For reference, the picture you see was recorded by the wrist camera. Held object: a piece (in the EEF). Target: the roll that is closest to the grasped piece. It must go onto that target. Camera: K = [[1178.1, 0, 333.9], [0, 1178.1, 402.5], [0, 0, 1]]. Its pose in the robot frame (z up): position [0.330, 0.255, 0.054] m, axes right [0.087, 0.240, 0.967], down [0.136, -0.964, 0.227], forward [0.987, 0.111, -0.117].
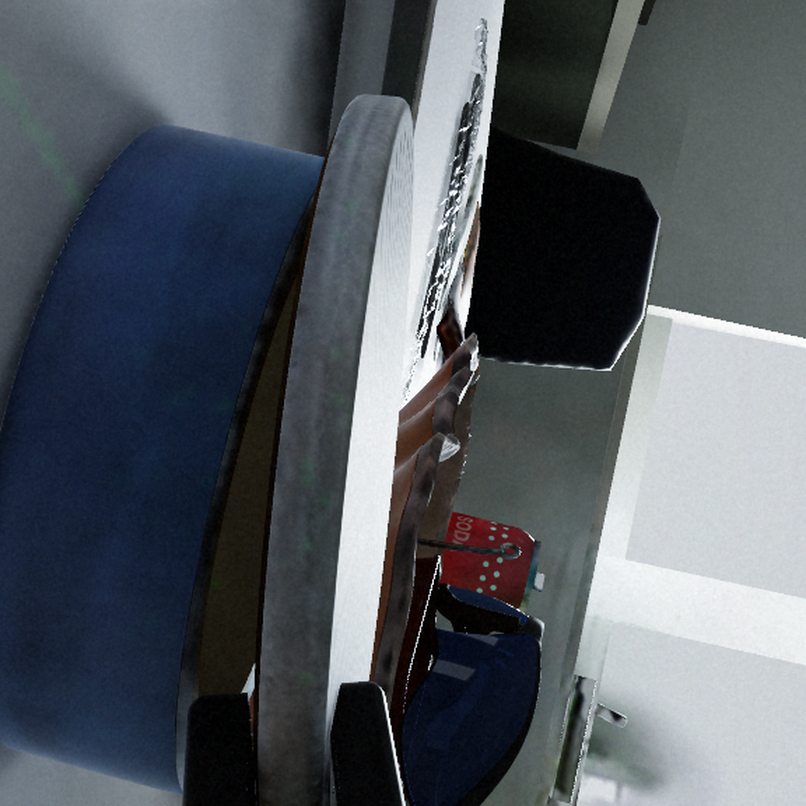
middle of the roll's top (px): [279, 477]
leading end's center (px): [320, 477]
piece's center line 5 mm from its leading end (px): [356, 481]
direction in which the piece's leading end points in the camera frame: [-0.99, -0.10, 0.10]
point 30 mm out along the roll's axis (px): [472, 524]
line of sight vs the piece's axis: 84.0 deg
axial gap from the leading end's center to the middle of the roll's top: 0.79 cm
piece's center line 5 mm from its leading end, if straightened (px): [355, 486]
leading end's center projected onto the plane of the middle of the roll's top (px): [265, 464]
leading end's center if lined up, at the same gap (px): [329, 489]
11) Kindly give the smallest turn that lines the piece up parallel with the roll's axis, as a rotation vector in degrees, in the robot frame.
[8, 0, 0]
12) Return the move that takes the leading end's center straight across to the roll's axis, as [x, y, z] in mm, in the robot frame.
[16.2, -0.6, 0.0]
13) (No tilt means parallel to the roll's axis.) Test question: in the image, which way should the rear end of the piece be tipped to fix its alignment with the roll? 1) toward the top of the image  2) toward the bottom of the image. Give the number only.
2
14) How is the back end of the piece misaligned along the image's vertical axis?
Tilted up
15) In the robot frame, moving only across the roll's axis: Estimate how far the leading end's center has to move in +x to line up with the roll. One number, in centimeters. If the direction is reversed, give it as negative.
1.62
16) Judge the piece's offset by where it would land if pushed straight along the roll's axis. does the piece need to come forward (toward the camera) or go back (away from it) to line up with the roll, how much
back, 16.1 mm
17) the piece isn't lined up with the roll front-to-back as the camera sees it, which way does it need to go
back, away from the camera
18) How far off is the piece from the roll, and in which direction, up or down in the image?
1.3 mm up
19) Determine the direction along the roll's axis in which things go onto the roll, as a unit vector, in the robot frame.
[0.00, 0.00, -1.00]
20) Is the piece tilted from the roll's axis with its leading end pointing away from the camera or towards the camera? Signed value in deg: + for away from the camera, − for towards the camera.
-0.5
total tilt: 7.6 deg
